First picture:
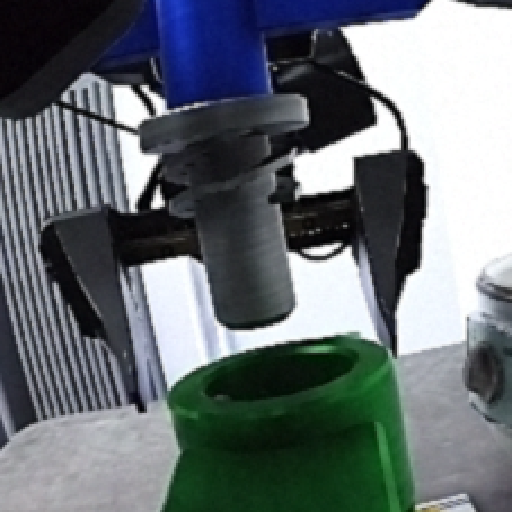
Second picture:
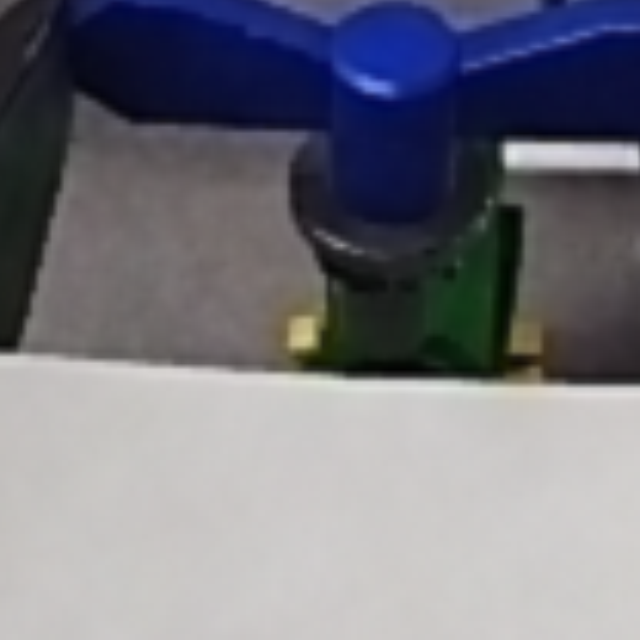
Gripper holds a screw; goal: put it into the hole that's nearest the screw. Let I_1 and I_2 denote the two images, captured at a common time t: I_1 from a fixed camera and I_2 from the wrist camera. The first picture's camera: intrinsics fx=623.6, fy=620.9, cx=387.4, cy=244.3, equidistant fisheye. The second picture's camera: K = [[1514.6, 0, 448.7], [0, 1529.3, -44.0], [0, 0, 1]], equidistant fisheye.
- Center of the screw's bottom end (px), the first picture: (258, 321)
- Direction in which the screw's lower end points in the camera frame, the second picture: [-0.06, 0.76, 0.64]
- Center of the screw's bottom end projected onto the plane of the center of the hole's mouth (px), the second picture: (382, 350)
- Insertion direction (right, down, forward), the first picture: [0.16, 0.98, 0.11]
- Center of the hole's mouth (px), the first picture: (277, 370)
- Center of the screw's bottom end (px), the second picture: (383, 329)
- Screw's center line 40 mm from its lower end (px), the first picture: (211, 45)

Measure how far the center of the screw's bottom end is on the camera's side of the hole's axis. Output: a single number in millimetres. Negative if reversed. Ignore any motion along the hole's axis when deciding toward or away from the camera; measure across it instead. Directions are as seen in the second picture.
-10

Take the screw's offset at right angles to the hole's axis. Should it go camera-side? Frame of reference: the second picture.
Yes.
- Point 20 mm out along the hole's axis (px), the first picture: (248, 218)
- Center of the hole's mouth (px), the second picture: (396, 414)

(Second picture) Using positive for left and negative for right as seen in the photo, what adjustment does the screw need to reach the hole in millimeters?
-2 mm
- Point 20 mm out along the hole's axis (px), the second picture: (401, 322)
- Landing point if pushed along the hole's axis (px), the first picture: (264, 352)
